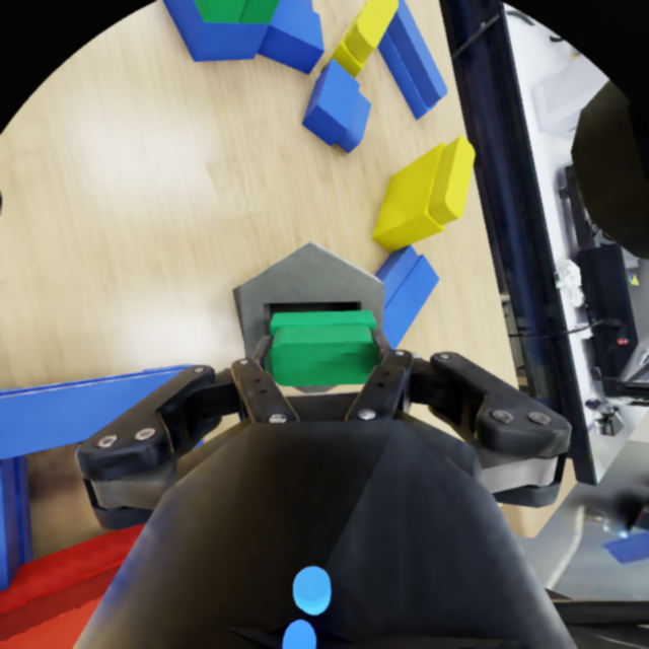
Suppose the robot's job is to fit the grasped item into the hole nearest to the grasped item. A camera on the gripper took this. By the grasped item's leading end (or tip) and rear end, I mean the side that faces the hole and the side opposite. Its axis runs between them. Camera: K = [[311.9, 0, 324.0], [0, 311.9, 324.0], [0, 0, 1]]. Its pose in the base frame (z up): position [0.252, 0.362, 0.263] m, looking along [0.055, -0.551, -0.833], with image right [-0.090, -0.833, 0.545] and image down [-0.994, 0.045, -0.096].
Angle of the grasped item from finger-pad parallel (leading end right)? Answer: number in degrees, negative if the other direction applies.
0
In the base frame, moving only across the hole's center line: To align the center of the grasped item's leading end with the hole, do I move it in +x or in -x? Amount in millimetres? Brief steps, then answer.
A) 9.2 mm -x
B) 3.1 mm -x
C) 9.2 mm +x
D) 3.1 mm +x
Move right ≈ -7.0 mm, along [-0.11, -0.84, 0.53]
Move away from the camera ≈ -2.5 mm, along [-0.93, -0.10, -0.36]
x: -7.0 × -0.11 + -2.5 × -0.93 = 3.1 mm
=> D
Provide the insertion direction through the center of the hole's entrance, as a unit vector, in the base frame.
[0.35, -0.53, -0.77]
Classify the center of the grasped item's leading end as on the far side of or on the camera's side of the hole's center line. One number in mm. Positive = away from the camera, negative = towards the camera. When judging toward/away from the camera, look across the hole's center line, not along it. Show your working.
Leading end at [323, 333], hole at [312, 326]
Gap along the axis ≈ 6.7 mm
Pushed straight in, it lands at [323, 330]
Its miss has a component of 3.5 px away from the camera
Scale that way ≈ 1.39 px/mm
Offset = 3.5 / 1.39 = 2.5 mm
=> 2.5
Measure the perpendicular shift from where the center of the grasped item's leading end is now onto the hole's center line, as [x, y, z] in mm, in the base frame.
[3.2, 6.1, -2.8]
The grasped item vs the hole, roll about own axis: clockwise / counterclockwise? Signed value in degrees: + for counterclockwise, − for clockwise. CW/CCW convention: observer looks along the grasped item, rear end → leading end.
0
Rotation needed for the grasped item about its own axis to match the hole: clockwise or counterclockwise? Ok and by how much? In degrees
0°
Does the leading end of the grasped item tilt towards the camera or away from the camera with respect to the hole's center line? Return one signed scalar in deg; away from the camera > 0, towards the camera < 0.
-7
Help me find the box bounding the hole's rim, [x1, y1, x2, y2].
[262, 301, 361, 350]
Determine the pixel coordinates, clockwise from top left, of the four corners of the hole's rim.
[262, 303], [361, 301], [360, 348], [266, 350]
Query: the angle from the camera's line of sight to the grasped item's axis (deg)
26°
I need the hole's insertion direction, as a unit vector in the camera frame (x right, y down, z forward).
[-0.01, -0.30, 0.95]
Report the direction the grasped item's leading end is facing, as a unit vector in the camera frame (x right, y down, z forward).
[-0.02, -0.41, 0.91]
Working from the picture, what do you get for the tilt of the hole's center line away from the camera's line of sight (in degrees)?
18°
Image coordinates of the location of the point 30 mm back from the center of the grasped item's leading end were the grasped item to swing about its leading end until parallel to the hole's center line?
[323, 350]
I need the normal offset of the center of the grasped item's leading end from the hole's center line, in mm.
7.4 mm
